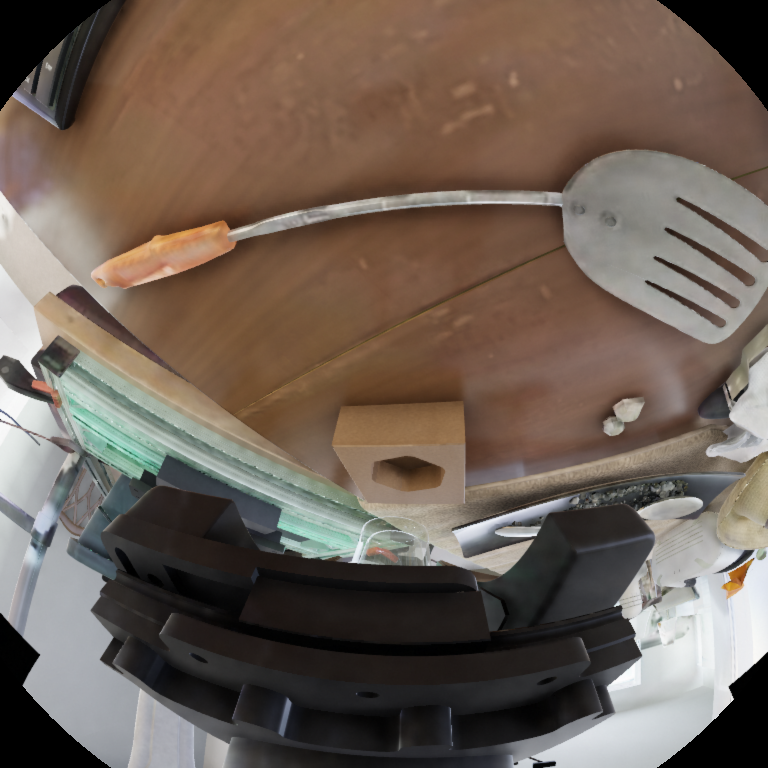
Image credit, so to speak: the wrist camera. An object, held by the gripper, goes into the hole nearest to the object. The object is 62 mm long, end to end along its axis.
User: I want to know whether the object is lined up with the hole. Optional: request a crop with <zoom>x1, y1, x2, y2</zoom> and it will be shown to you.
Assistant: <zoom>320, 420, 520, 620</zoom>
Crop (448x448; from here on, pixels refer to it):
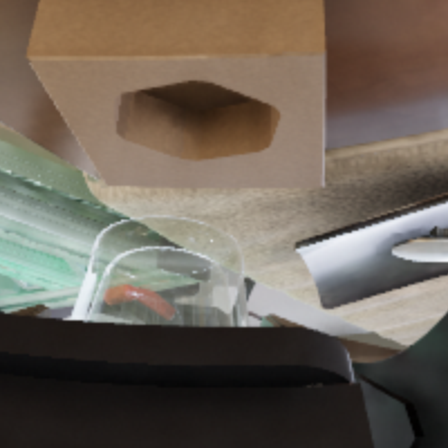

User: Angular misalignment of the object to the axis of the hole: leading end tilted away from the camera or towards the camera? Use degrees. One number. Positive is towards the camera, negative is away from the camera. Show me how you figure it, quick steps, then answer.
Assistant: If it were straight, the object would be seen about 73° from end-on
It's seen about 63° from end-on
Its rear end leans 73 - 63 = 10° towards the camera, so its leading end points away from the camera
Answer: -10

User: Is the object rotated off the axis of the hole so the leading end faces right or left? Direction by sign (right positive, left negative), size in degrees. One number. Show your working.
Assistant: Leading end at (168, 248)
10 mm back along its center line: (165, 284)
If it were straight, that would be at (164, 287)
The difference has a component of 0.3 px right
At about 4.23 px/mm, that's 0.3 / 4.23 = 0.1 mm
Its rear end leans asin(0.1 / 10) = 1° that way, so its leading end points left
Answer: -1

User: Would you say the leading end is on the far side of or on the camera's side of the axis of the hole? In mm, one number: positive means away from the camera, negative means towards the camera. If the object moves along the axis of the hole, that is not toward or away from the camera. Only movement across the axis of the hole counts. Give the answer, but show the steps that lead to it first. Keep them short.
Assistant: Leading end at (168, 248), hole at (195, 124)
Gap along the axis ≈ 32.8 mm
Pushed straight in, it lands at (180, 131)
Its miss has a component of 7.4 px away from the camera
Scale that way ≈ 1.68 px/mm
Offset = 7.4 / 1.68 = 4.4 mm
Answer: +4.4
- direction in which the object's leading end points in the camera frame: [0.11, -0.60, 0.80]
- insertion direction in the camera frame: [0.11, -0.73, 0.67]
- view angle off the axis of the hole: 63°
